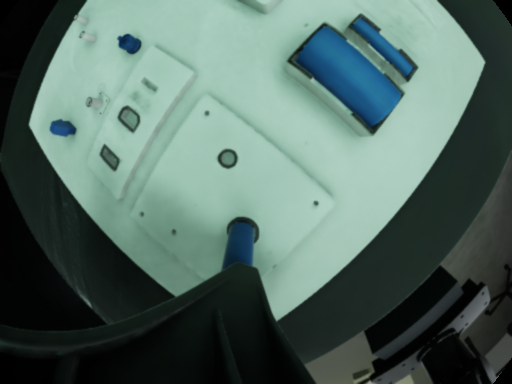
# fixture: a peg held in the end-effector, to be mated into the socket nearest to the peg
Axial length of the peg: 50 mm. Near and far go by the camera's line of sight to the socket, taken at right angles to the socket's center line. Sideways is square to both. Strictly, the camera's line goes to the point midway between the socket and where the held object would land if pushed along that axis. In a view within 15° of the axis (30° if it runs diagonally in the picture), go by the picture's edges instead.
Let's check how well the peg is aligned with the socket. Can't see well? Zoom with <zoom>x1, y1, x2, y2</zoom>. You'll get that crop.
<zoom>190, 170, 290, 270</zoom>
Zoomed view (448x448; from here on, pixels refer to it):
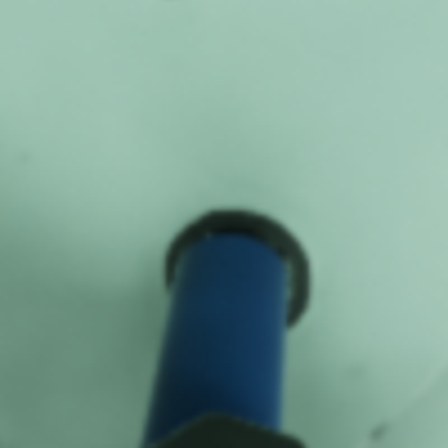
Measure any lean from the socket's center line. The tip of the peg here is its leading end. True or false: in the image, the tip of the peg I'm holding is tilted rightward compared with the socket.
False
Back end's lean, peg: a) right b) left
a
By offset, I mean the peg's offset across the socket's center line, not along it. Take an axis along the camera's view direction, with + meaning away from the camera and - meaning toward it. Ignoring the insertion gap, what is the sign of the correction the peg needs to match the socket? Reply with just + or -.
+
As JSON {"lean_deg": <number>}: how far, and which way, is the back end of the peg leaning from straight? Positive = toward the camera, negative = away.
{"lean_deg": -12}
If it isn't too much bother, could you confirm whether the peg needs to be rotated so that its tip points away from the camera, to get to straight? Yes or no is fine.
Yes
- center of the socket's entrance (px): (238, 278)
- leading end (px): (232, 275)
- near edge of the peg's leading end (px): (250, 232)
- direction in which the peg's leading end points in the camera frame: [0.02, -0.46, 0.89]
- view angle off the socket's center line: 26°
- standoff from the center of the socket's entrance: 8.0 mm
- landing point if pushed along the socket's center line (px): (240, 253)
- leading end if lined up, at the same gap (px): (229, 300)
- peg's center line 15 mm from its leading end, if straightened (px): (212, 322)
